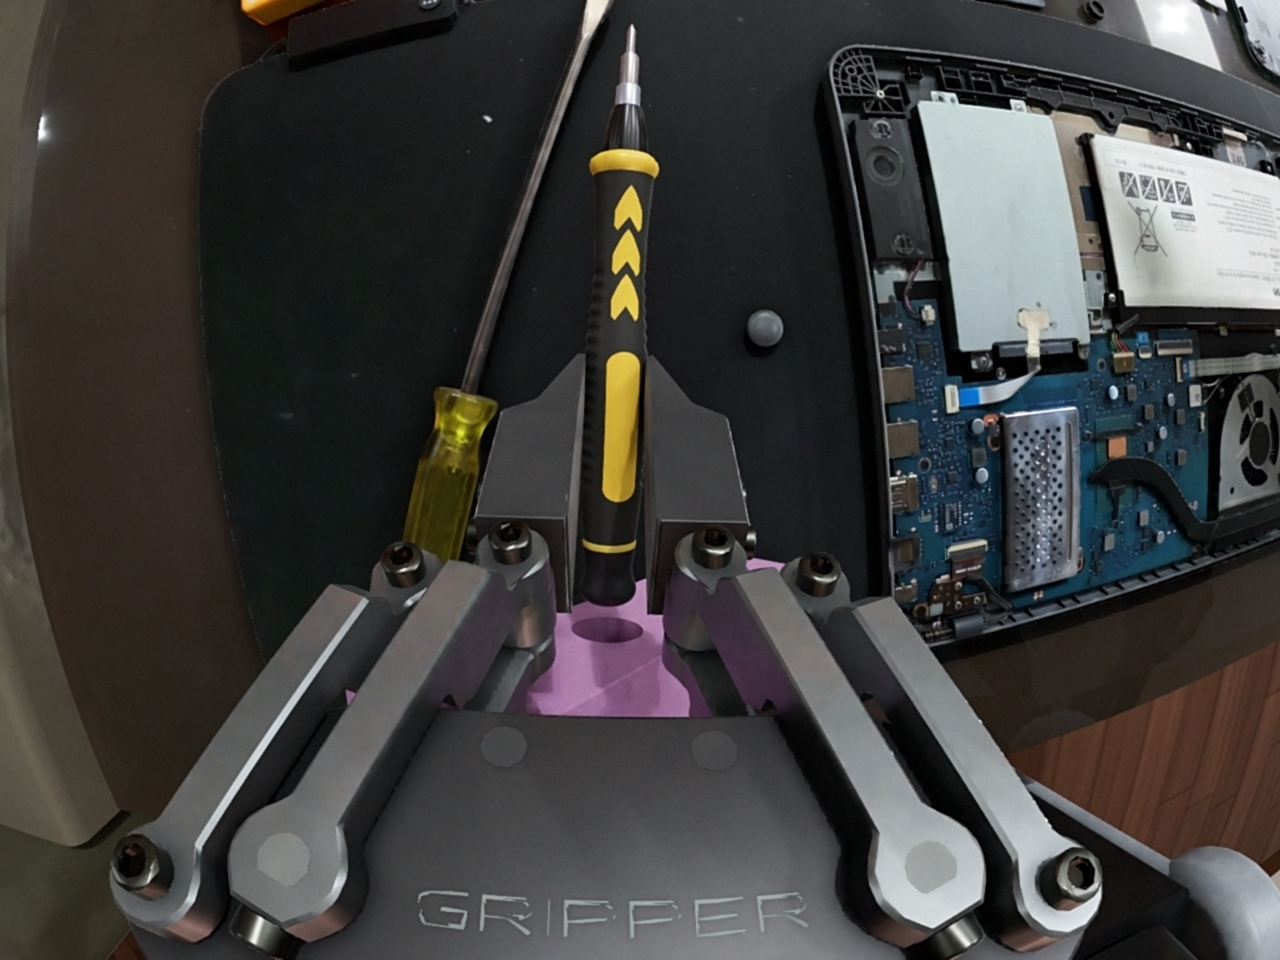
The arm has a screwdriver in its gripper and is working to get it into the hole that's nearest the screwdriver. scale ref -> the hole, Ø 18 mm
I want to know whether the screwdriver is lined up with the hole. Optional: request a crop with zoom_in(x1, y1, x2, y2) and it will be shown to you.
zoom_in(420, 380, 760, 720)
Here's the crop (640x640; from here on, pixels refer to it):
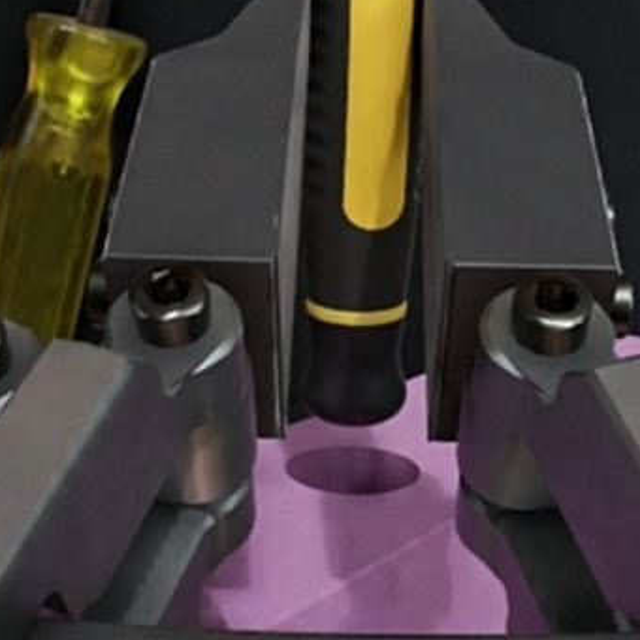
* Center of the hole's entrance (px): (352, 469)
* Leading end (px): (353, 413)
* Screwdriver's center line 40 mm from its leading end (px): (363, 88)
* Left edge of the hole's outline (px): (284, 465)
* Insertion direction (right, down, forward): [-0.05, 0.99, 0.13]
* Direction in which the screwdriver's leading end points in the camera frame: [-0.04, 0.98, 0.21]
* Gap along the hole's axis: 11.1 mm
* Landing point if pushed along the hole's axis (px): (349, 496)
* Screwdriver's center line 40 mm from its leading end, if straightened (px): (367, 86)
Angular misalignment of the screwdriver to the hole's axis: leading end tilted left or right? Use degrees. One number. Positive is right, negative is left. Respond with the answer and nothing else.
1
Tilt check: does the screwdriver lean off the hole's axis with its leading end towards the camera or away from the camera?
Away
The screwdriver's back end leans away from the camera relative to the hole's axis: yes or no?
No
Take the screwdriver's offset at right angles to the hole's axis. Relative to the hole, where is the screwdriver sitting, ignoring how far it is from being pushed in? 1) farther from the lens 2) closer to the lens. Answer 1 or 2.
2
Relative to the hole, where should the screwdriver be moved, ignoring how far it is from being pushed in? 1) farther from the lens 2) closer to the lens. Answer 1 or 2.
1
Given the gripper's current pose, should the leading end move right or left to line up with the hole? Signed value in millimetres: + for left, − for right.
-0.3
